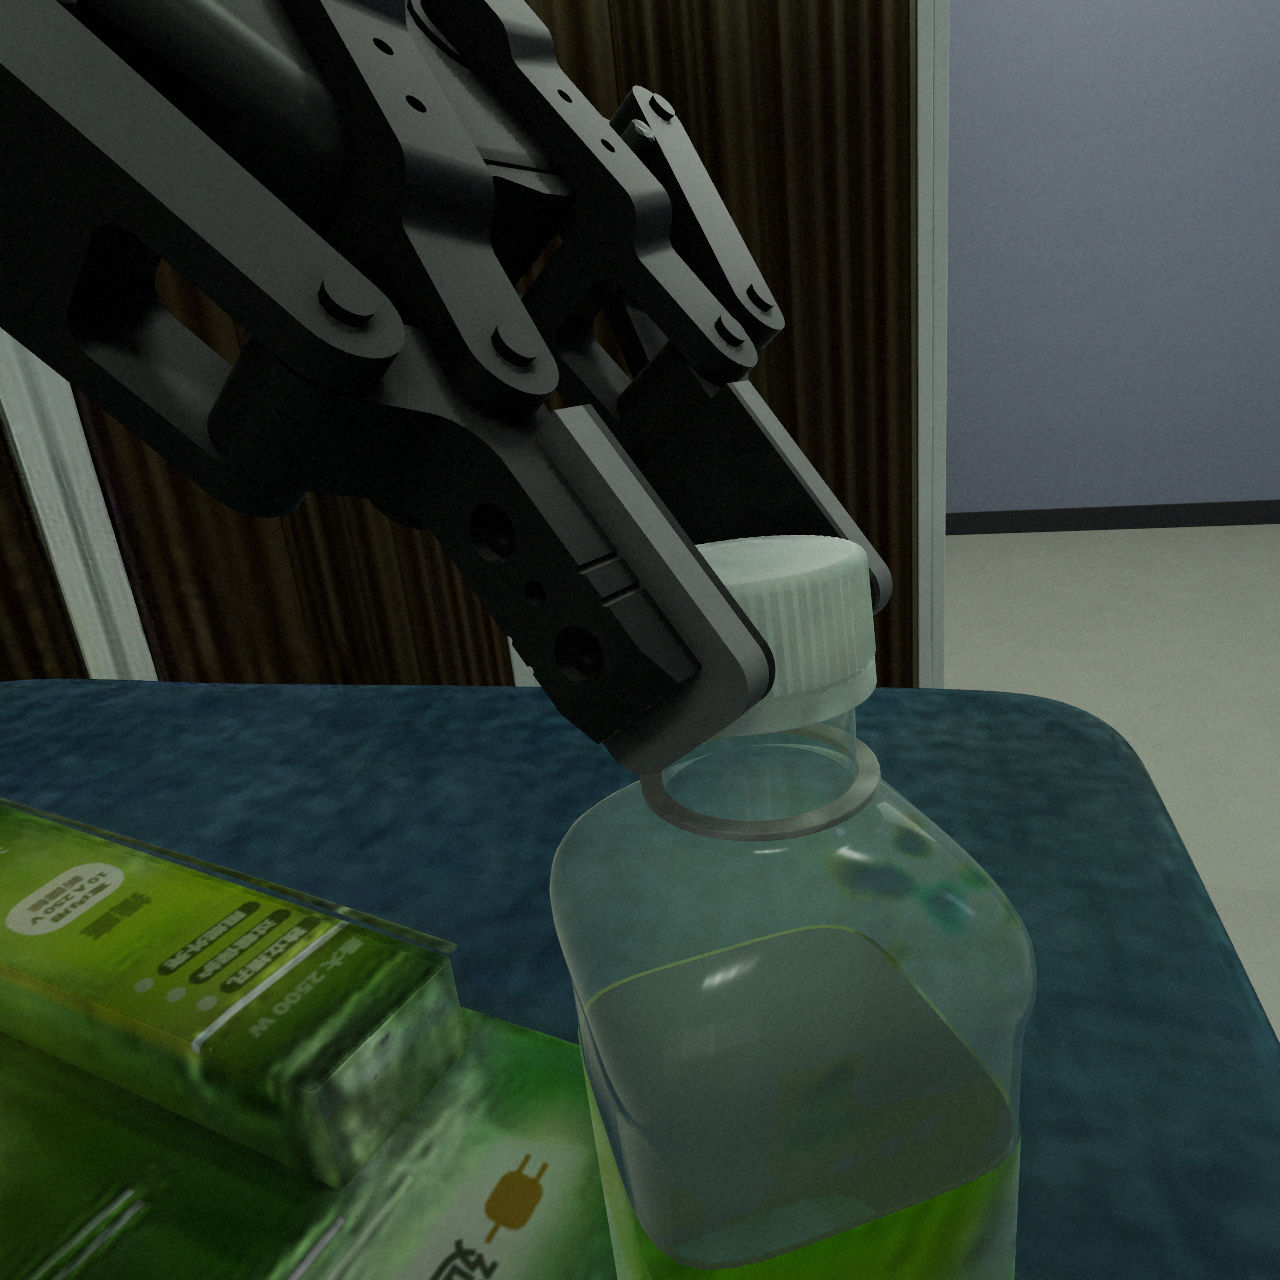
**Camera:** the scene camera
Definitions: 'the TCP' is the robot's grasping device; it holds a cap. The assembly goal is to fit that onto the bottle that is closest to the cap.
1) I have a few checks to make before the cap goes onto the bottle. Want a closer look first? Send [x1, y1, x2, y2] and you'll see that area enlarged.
[540, 430, 1020, 910]
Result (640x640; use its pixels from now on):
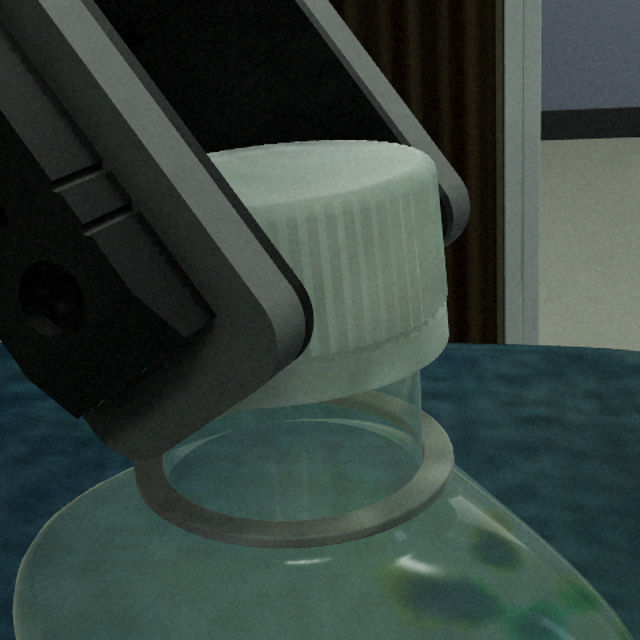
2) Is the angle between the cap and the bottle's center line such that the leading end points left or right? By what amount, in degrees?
right, 2°
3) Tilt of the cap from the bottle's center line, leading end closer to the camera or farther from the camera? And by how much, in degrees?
closer, 5°
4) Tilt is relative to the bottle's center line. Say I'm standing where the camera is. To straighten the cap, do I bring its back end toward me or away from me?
Toward
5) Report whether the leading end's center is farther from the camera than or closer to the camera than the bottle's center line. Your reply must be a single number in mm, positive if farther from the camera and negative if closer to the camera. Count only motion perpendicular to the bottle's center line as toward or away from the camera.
0.0
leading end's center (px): [281, 346]
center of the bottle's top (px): [290, 450]
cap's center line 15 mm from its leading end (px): [264, 197]
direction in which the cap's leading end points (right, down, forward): [0.14, 0.96, 0.26]
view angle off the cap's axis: 71°
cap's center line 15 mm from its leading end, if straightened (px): [270, 200]
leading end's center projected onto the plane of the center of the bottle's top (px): [288, 450]
